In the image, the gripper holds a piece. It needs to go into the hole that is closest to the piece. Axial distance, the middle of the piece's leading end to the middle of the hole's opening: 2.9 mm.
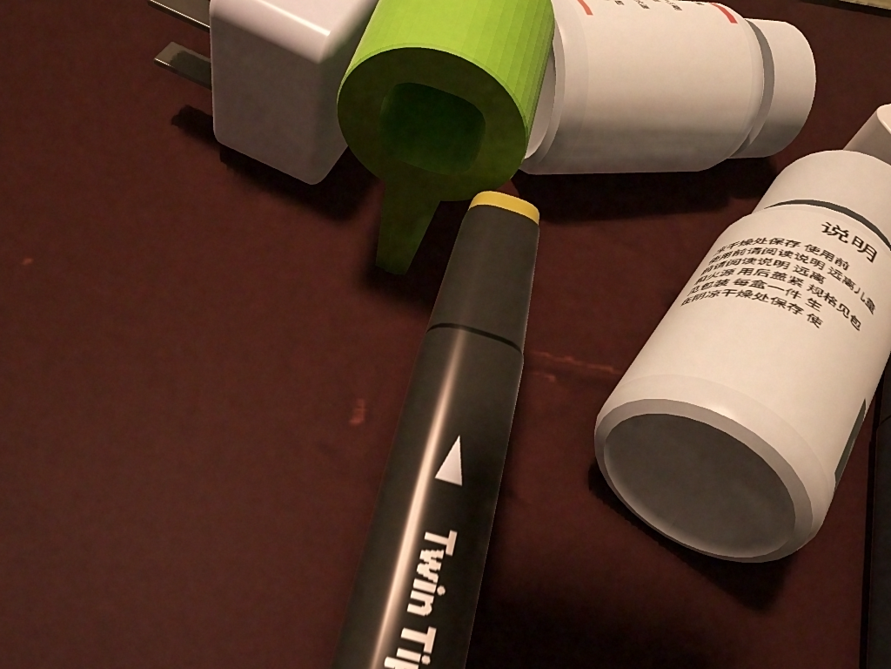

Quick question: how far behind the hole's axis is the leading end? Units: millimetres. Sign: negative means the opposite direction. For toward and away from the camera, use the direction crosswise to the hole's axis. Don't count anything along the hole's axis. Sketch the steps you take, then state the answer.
Leading end at [503, 213], hole at [430, 131]
Gap along the axis ≈ 2.9 mm
Pushed straight in, it lands at [506, 200]
Its miss has a component of 44.7 px away from the viewer
Scale that way ≈ 4.78 px/mm
Offset = 44.7 / 4.78 = 9.4 mm
Answer: 9.4
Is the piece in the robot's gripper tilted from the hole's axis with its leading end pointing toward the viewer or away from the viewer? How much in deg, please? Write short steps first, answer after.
Leading end at [503, 213]
50 mm back along its center line: [430, 521]
If it were straight, that would be at [431, 507]
The difference has a component of 16.5 px away from the viewer
At about 3.13 px/mm, that's 16.5 / 3.13 = 5.3 mm
Its rear end leans asin(5.3 / 50) = 6° that way, so its leading end points toward the viewer
Answer: 6 degrees toward
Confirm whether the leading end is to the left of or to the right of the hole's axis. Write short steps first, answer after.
Leading end at [503, 213], hole at [430, 131]
Gap along the axis ≈ 2.9 mm
Pushed straight in, it lands at [506, 200]
Its miss has a component of 92.5 px to the right
Scale that way ≈ 6.52 px/mm
Offset = 92.5 / 6.52 = 14.2 mm
Answer: Right
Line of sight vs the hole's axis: 43 degrees
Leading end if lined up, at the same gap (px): [425, 144]
